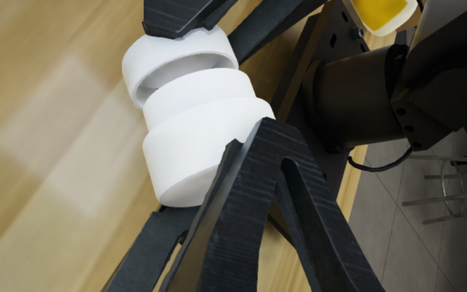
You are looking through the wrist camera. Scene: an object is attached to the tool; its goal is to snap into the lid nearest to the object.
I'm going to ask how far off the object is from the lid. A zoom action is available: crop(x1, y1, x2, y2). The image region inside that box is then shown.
crop(60, 0, 310, 250)
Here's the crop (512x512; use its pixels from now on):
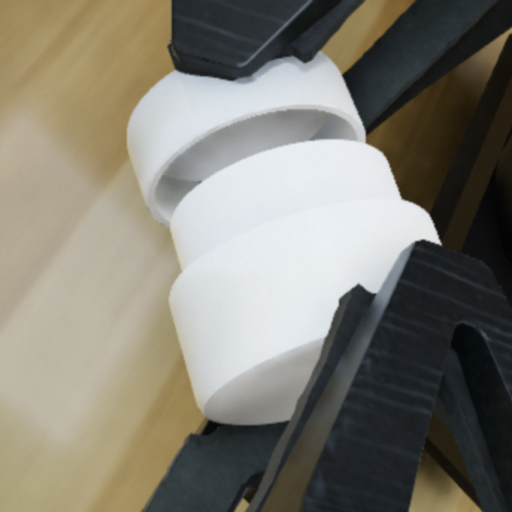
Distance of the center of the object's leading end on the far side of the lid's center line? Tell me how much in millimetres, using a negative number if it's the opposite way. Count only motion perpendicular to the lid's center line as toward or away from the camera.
-14.5
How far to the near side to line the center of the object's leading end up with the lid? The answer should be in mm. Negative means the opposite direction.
-14.5
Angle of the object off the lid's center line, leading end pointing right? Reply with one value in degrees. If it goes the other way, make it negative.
2
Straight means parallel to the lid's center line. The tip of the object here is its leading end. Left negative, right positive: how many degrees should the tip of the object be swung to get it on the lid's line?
-2°
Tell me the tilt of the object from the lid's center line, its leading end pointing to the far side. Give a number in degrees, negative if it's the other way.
-1
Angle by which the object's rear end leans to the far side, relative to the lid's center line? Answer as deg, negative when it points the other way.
1
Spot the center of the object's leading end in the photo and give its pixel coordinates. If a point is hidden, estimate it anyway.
[281, 202]
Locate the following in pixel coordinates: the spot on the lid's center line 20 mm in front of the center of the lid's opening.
[303, 294]
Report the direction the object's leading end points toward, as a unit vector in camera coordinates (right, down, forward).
[-0.31, -0.90, 0.31]
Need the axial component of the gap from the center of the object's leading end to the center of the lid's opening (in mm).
12.7
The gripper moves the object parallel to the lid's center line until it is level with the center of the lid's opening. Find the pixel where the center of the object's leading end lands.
[250, 121]
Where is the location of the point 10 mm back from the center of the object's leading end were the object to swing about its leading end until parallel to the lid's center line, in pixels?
[307, 270]
